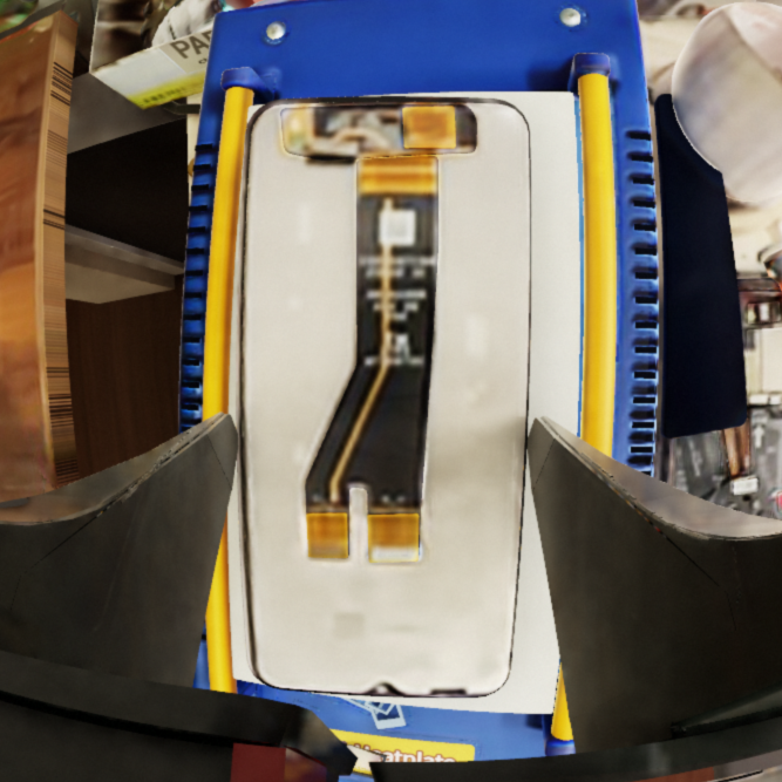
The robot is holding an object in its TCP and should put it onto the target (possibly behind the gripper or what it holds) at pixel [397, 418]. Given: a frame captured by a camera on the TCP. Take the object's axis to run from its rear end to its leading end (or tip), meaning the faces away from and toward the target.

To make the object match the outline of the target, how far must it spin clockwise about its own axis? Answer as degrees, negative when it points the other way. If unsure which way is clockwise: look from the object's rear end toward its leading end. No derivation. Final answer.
1
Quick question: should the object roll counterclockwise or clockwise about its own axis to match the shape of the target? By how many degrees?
Clockwise, 1 degree
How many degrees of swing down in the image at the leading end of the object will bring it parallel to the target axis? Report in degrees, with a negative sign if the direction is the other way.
3
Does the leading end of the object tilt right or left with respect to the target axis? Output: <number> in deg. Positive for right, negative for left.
-9
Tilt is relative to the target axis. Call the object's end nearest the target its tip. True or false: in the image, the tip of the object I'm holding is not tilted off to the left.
False
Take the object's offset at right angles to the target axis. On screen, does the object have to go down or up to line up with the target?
Down
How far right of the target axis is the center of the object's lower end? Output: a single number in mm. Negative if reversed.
1
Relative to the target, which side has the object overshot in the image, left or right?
Right
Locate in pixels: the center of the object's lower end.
(381, 413)
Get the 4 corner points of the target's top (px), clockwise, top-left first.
(244, 95), (586, 85), (557, 732), (228, 695)
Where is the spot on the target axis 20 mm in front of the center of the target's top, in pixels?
(385, 424)
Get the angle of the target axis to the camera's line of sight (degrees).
10 degrees
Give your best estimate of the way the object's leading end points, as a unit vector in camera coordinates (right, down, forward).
[0.00, -0.02, 1.00]
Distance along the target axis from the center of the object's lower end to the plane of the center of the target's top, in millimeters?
Can't tell exactly when looking along the axis: about 22 to 42 mm. A look from the side would settle it.
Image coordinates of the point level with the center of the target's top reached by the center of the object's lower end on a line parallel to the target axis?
(401, 405)
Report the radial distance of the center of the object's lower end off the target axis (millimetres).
4 mm
